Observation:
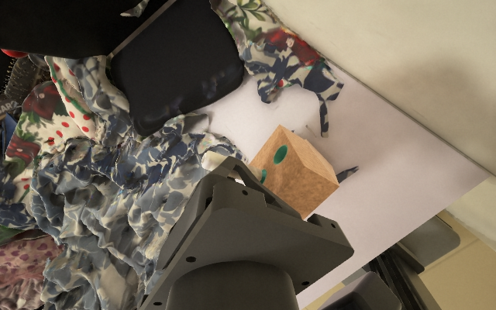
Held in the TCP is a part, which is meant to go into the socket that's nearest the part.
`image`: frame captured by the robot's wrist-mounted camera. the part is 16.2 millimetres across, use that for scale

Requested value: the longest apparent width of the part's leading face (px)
15 px
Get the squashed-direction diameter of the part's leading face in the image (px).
8 px
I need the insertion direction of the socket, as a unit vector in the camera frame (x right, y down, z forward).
[0.83, 0.44, 0.33]
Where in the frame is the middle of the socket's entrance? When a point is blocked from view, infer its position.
(260,178)
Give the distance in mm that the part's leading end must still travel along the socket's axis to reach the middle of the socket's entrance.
3 mm
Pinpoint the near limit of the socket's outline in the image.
(264,180)
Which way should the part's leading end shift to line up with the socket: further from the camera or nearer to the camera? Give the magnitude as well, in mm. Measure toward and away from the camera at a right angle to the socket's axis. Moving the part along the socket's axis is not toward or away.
Can't tell exactly from this view: probably between 3 mm nearer and 7 mm further. A closer look or another angle would help.
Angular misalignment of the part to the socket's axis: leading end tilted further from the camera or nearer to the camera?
further
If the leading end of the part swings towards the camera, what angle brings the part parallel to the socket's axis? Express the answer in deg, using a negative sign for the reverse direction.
6.2
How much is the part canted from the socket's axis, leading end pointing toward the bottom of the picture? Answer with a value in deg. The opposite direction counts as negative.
-6.5
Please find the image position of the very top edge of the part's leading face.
(261,170)
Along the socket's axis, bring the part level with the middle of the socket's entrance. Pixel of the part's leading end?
(261,178)
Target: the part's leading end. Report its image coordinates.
(258,177)
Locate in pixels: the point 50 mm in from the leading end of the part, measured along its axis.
(212,161)
